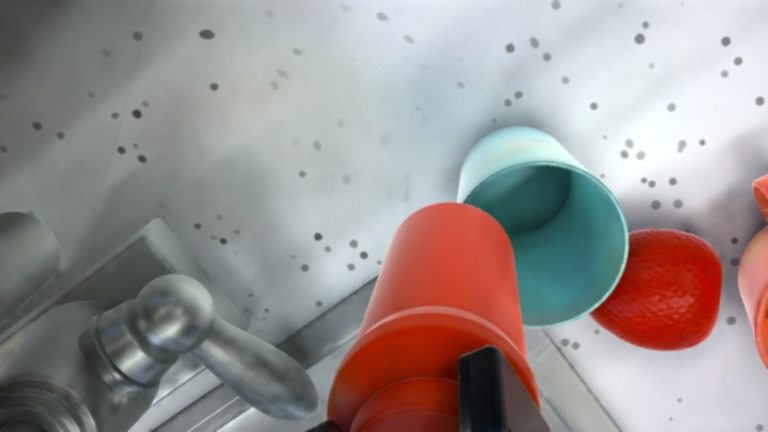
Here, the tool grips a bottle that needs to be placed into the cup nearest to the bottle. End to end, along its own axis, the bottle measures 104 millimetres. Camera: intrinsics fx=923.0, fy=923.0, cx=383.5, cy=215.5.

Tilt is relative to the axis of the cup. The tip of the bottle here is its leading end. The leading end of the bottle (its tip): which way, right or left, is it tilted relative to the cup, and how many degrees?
Right, 4°
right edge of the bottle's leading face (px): x=512, y=248
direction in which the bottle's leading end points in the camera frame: [0.11, -0.34, 0.93]
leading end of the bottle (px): x=450, y=259

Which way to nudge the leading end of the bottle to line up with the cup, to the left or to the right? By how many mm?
right, 23 mm

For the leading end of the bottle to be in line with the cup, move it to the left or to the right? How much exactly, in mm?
right, 23 mm
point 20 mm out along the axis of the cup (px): x=547, y=274
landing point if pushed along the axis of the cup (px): x=449, y=232
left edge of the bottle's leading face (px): x=390, y=269

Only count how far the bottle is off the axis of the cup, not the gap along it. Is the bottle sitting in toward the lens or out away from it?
in

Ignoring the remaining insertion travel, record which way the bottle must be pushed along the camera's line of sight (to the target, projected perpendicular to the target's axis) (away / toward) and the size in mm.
Away, 9 mm
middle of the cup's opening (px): x=538, y=247
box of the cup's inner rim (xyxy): [454, 166, 624, 325]

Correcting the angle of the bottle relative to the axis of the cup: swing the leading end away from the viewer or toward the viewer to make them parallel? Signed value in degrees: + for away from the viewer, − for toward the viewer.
+2
